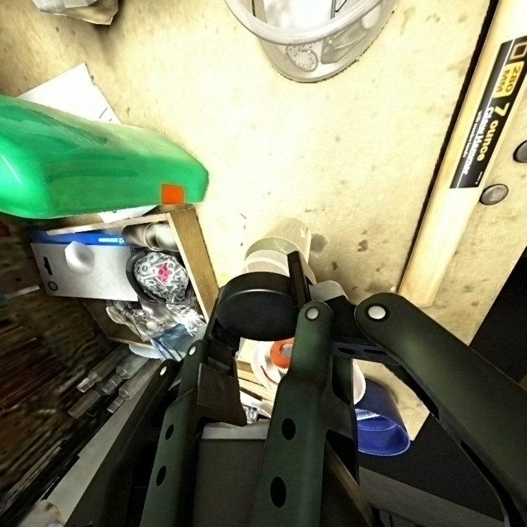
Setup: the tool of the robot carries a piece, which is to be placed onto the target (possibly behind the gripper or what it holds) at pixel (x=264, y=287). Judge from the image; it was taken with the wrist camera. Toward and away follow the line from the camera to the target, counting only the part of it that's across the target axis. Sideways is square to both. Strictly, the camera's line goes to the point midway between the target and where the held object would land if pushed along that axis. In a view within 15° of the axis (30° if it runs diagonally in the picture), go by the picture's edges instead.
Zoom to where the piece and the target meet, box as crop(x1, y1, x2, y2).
crop(210, 230, 340, 360)
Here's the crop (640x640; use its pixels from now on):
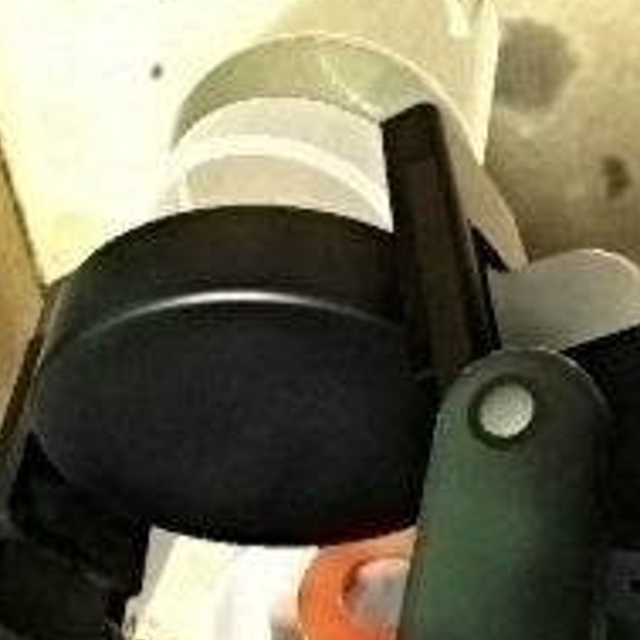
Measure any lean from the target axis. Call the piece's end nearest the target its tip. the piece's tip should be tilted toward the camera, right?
no
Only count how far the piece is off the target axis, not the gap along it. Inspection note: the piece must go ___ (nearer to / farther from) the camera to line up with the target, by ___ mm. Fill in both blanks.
Nearer to, 3 mm
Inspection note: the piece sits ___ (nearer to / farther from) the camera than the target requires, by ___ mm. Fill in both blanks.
Farther from, 3 mm
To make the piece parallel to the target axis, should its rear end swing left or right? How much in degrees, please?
Left, 17 deg
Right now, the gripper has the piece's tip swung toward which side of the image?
Left
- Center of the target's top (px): (270, 282)
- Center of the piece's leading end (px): (268, 357)
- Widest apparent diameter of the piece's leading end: 437 px
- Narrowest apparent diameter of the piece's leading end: 263 px
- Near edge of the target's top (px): (330, 151)
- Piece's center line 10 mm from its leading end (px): (263, 434)
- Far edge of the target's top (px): (220, 389)
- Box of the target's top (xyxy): [120, 133, 436, 410]
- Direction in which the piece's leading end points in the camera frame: [0.06, -0.66, 0.75]
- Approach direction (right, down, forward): [0.29, -0.43, 0.86]
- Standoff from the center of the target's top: 9 mm
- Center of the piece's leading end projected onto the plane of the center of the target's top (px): (289, 310)
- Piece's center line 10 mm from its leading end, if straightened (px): (241, 416)
